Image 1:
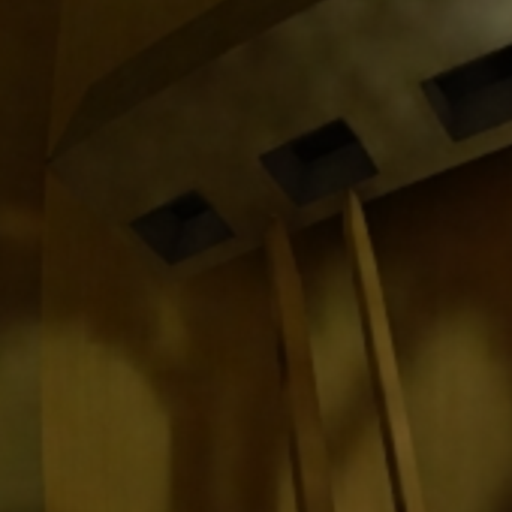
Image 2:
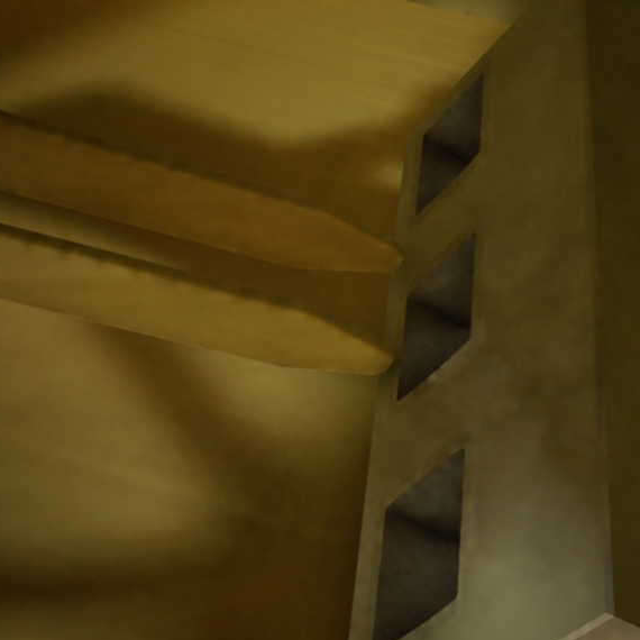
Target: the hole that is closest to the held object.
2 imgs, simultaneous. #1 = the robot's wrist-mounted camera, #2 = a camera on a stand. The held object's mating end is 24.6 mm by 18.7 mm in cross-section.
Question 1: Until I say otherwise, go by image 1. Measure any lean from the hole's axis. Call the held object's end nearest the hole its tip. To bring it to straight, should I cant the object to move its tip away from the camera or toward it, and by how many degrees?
Tip away from the camera, 9°
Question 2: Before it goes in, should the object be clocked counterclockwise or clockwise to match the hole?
counterclockwise
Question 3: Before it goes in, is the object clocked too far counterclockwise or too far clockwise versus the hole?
clockwise
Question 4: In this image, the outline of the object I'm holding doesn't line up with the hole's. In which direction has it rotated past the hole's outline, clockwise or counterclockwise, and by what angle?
Clockwise, 9°.
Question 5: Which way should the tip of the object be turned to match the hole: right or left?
Right
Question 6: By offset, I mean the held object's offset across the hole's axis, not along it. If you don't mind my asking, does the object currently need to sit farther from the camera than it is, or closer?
closer
